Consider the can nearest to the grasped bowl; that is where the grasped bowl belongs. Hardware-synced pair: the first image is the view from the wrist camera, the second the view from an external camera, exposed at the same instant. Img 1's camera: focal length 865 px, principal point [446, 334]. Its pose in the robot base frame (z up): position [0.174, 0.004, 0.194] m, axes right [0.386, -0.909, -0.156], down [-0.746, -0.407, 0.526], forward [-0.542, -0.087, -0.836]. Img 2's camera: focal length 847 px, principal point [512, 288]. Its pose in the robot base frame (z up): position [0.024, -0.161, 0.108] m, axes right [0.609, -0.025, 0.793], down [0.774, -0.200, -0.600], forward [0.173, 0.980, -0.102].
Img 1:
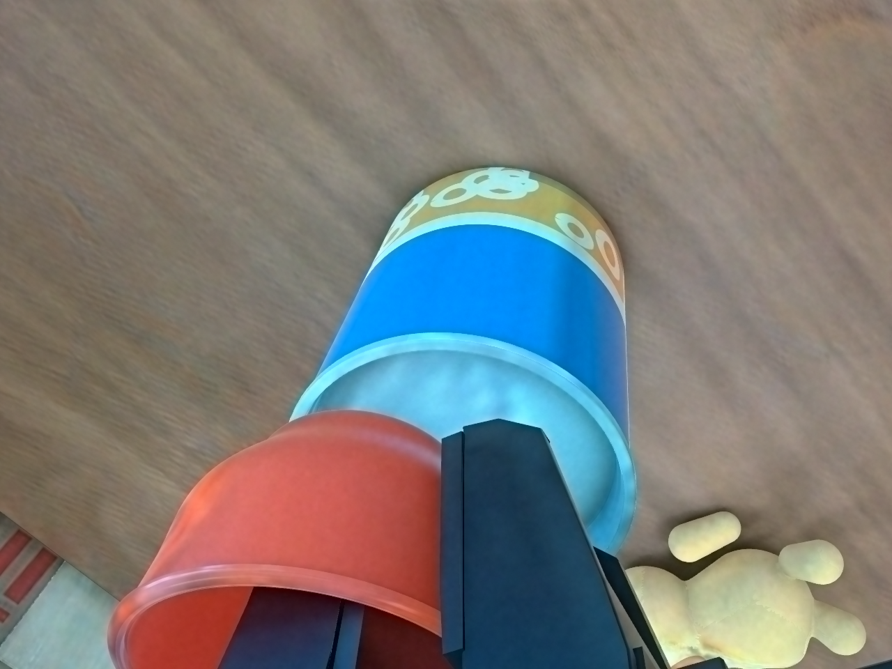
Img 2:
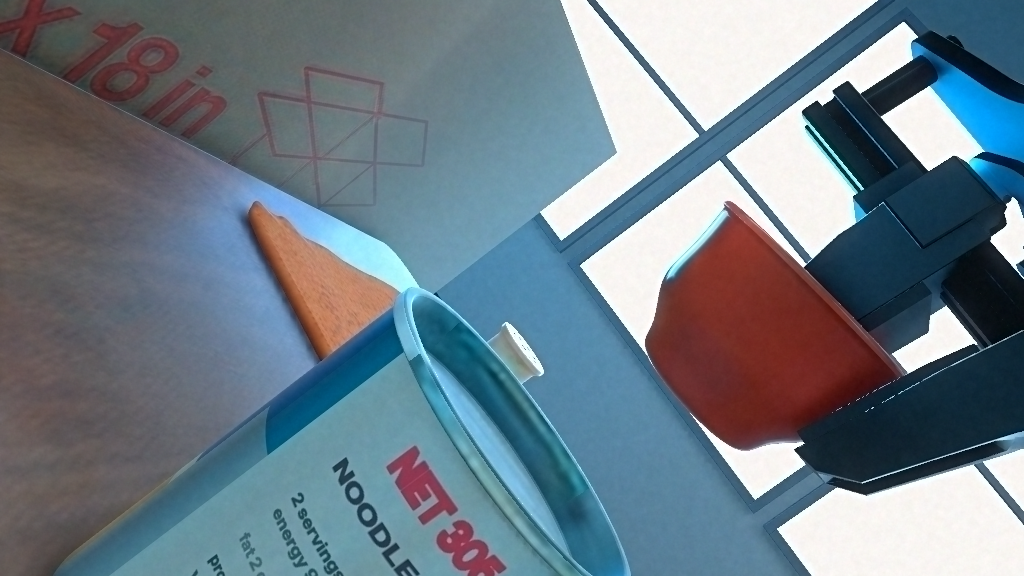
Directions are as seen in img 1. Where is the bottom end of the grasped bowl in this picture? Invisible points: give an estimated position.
[367, 473]
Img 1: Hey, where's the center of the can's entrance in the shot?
[454, 490]
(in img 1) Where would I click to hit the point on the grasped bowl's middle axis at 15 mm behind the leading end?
[344, 565]
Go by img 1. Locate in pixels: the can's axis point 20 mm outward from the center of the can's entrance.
[435, 575]
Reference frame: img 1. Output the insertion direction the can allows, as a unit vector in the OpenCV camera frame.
[0.16, -0.53, 0.84]
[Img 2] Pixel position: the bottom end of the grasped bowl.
[690, 398]
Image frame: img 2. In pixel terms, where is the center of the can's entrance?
[522, 432]
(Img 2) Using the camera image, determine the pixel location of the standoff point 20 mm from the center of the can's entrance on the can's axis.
[614, 364]
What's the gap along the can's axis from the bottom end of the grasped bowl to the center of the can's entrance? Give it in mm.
27 mm
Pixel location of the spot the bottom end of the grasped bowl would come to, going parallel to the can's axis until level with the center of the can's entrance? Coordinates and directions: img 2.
[581, 476]
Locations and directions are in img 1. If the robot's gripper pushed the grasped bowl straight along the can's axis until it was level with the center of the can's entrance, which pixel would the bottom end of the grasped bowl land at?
[404, 366]
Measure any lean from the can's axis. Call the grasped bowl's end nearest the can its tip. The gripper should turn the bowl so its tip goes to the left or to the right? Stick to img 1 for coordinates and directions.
So the tip goes to the right.
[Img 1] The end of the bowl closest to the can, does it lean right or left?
It leans left.
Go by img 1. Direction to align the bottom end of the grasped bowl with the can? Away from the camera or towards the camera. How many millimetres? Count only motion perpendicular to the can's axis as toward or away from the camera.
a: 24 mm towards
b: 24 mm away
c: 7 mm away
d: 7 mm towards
b
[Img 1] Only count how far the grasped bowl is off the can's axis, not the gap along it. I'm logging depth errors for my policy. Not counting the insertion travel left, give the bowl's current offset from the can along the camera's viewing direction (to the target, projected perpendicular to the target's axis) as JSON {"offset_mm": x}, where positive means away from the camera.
{"offset_mm": -24}
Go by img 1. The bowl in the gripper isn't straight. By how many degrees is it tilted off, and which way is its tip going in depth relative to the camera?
9°, tip toward the camera
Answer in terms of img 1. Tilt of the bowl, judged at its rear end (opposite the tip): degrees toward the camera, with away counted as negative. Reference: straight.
-9°
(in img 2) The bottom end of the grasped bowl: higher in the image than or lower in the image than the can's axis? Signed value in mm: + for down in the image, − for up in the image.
+13
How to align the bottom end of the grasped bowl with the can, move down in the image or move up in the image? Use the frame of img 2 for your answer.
up
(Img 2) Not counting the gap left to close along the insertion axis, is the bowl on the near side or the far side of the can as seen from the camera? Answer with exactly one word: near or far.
far
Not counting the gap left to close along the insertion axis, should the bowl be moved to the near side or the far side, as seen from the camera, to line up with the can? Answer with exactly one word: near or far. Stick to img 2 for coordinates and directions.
near
